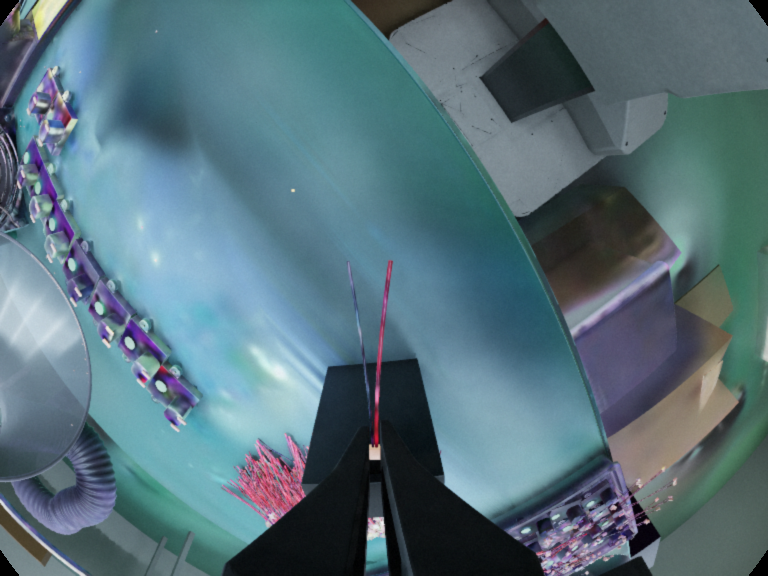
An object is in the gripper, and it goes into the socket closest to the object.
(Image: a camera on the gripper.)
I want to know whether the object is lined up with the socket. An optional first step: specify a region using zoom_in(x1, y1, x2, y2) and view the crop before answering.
zoom_in(330, 390, 440, 500)
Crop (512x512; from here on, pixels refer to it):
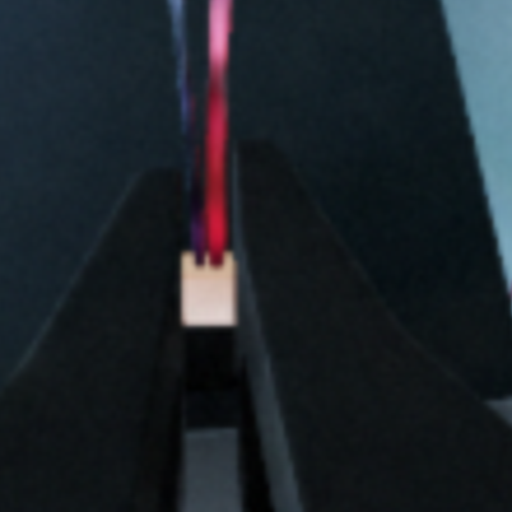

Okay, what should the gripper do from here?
Swing the object's tail end 5.8° to the left, pivoting on its leading end. Move the object 1.8 mm further from the camera. Then guide it straight in.

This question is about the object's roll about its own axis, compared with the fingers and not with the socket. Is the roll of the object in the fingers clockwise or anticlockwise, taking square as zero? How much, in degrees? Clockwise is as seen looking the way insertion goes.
Unclear from this view: probably between 25.0° clockwise and 3.0° anticlockwise. I'd look again from closer, or from another side.

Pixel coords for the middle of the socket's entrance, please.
[213, 359]

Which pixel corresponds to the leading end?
[210, 313]

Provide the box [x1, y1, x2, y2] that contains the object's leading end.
[181, 299, 237, 327]

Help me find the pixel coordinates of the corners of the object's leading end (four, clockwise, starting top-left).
[182, 299], [237, 300], [237, 327], [181, 327]

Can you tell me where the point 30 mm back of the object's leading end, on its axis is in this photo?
[203, 17]

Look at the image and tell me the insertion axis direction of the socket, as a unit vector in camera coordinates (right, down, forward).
[0.10, 0.95, 0.31]

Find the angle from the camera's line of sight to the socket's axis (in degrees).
40.6°

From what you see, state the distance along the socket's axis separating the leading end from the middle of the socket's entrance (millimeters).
7.9 mm

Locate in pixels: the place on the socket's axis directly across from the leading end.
[202, 299]

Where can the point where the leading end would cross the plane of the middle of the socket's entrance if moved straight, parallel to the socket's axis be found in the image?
[221, 374]
